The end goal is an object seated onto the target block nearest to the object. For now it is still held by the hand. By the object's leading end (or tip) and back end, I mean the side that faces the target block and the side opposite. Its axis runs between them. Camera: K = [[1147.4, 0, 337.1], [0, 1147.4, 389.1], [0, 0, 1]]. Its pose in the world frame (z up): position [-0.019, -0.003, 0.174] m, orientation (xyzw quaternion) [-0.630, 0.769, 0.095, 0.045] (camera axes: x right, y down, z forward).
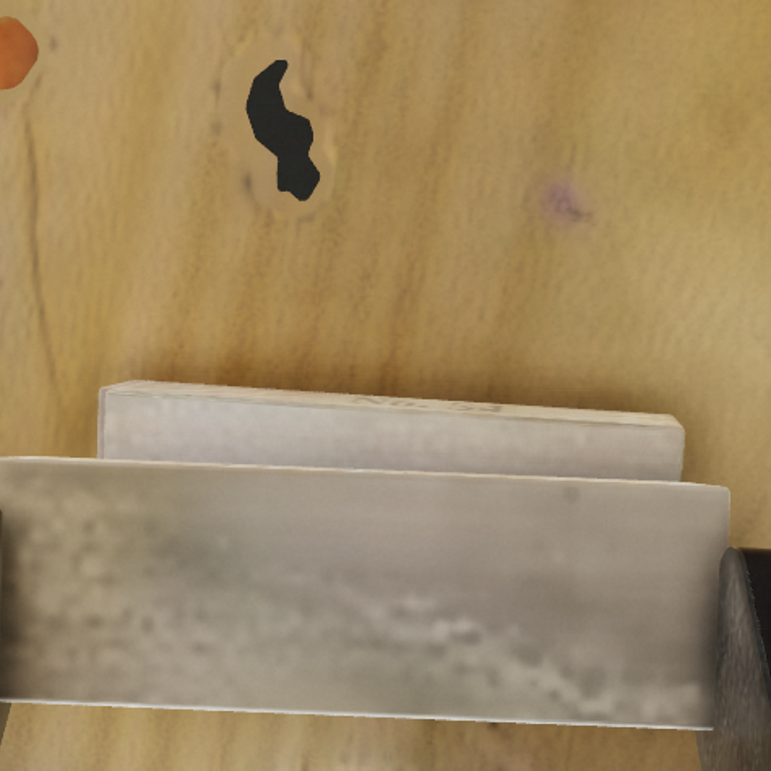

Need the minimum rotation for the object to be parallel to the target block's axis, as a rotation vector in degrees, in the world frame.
[-12, -5, 0]

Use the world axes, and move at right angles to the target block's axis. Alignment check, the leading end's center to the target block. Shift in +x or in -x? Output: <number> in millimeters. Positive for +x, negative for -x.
5.2

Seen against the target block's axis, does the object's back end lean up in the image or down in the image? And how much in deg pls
8° up

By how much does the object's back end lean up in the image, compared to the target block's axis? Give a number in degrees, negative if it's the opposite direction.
8

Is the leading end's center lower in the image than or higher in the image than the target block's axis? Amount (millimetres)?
5.3 mm lower

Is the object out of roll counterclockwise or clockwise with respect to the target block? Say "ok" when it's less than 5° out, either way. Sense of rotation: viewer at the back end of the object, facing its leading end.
ok

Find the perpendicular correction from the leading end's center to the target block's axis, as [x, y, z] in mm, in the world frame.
[5.2, -0.8, 0.0]

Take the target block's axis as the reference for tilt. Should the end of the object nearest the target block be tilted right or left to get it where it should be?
right

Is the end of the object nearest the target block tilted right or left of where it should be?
left

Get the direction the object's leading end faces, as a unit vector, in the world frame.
[-0.09, 0.21, -0.97]

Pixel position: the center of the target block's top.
(376, 502)

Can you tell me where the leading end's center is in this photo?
(354, 577)

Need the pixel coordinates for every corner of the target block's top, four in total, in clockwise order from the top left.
(101, 386), (689, 424), (673, 627), (97, 572)

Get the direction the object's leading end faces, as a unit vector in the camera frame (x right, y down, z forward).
[0.00, 0.05, 1.00]

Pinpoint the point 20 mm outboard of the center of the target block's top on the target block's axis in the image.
(348, 535)

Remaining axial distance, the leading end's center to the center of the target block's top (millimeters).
Hard to tell from nearly end-on: probably 4 to 20 mm. A side view would settle it.

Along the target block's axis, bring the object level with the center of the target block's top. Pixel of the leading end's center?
(378, 542)

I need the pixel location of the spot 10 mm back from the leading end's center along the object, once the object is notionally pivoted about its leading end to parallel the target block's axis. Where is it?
(337, 601)
